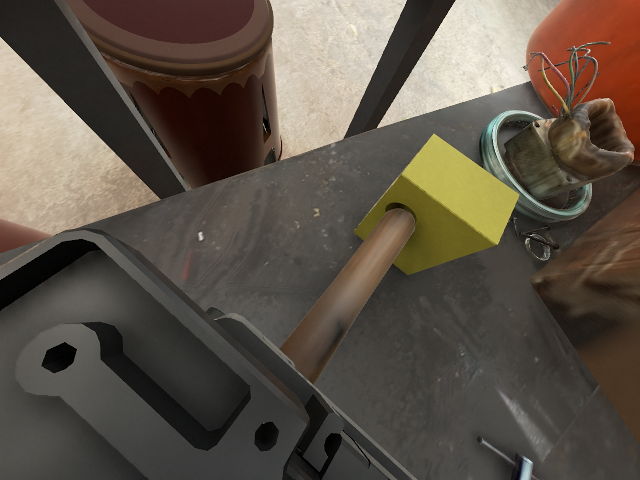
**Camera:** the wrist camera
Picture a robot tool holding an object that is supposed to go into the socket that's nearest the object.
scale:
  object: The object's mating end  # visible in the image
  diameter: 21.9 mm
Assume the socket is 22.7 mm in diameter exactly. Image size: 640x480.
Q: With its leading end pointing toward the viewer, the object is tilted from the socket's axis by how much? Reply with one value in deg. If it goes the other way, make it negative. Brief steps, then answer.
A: If it were straight, the object would be seen about 52° from end-on
It's seen about 47° from end-on
Its rear end leans 52 - 47 = 5° toward the viewer, so its leading end points away from the viewer
Final answer: -5
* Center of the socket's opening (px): (400, 215)
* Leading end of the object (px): (402, 218)
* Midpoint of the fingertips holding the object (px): (244, 423)
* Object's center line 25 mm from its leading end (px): (384, 242)
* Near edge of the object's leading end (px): (408, 209)
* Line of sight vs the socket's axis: 52 degrees
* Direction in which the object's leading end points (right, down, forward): [0.61, -0.66, 0.44]
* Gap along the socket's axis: 1.2 mm
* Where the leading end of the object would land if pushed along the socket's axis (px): (403, 216)
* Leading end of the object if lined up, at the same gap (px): (399, 216)
